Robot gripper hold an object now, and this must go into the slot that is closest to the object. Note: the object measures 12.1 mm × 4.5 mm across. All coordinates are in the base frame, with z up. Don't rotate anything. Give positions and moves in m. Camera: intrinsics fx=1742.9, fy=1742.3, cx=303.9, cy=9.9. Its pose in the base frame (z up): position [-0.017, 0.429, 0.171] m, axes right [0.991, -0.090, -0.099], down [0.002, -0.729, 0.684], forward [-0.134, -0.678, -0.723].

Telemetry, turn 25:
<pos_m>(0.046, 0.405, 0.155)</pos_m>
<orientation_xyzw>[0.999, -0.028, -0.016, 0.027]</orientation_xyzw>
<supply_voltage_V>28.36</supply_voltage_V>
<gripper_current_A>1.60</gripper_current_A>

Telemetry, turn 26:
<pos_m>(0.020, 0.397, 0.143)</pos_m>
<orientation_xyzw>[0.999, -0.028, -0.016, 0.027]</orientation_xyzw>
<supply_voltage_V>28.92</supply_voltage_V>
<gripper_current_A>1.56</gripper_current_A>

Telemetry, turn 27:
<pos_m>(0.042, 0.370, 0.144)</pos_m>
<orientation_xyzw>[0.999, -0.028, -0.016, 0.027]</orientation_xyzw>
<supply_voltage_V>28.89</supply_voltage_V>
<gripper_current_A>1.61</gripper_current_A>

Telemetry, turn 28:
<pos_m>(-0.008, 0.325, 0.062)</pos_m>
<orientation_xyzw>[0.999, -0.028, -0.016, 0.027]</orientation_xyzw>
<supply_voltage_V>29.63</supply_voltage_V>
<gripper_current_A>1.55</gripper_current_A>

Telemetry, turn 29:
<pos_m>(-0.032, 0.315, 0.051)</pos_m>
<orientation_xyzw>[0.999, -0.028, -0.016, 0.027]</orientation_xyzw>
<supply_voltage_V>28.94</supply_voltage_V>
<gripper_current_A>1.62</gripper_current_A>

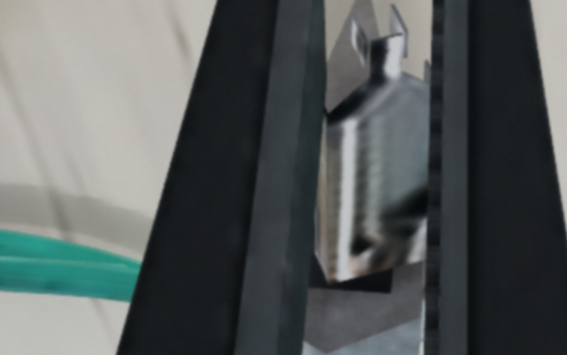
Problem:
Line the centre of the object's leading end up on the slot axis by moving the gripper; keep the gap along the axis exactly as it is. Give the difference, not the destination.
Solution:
(-0.004, 0.000, 0.000)
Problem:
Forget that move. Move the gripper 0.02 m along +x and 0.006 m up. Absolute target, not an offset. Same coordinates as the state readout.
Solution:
(-0.012, 0.315, 0.057)
